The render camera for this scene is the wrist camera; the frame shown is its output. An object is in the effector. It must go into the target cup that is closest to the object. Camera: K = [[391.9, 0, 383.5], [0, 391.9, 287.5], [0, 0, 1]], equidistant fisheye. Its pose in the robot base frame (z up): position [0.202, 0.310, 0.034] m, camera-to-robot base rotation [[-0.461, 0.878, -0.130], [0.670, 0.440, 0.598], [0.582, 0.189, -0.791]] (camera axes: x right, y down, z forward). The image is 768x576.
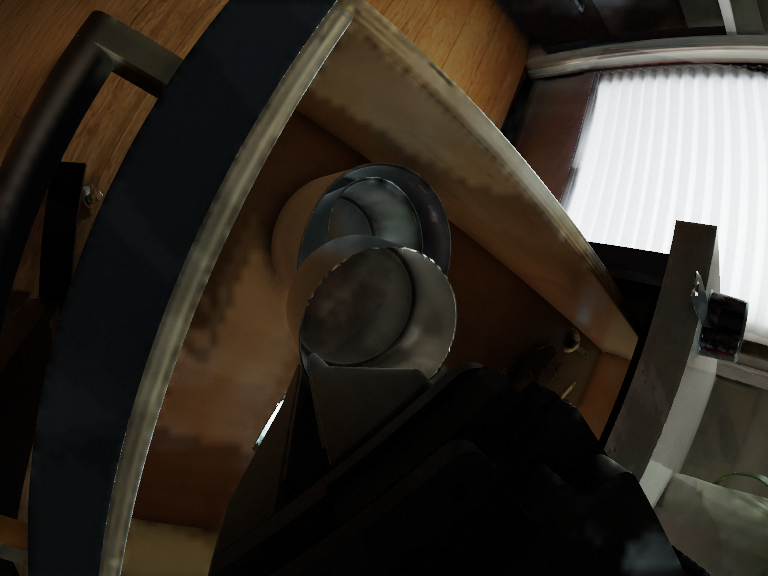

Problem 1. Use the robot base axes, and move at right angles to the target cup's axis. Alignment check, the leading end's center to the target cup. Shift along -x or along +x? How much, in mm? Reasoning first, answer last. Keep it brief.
Move down in the image ≈ -22.1 mm, along [0.97, 0.23, 0.00]
Move farther from the camera ≈ 20.1 mm, along [-0.23, 0.97, 0.00]
x: -22.1 × 0.97 + 20.1 × -0.23 = -26.1 mm
=> -x, 26.1 mm
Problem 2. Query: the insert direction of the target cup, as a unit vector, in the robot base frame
[0.00, 0.00, -1.00]
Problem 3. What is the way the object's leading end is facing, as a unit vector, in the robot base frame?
[-0.16, 0.15, -0.98]
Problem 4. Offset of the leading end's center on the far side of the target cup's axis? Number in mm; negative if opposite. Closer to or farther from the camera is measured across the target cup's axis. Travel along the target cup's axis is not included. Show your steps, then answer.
Leading end at (354, 304), target cup at (382, 256)
Gap along the axis ≈ 19.8 mm
Pushed straight in, it lands at (330, 293)
Its miss has a component of 38.5 px closer to the camera
Scale that way ≈ 1.92 px/mm
Offset = 38.5 / 1.92 = 20.1 mm
=> -20.1
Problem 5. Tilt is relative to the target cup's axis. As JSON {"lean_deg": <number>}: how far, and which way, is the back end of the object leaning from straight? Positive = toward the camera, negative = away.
{"lean_deg": 11}
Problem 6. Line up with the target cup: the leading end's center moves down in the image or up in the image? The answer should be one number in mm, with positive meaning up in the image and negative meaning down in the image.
22.1
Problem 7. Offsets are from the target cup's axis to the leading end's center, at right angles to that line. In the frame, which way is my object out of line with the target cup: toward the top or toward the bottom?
bottom
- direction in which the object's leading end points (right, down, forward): [-0.39, -0.26, 0.88]
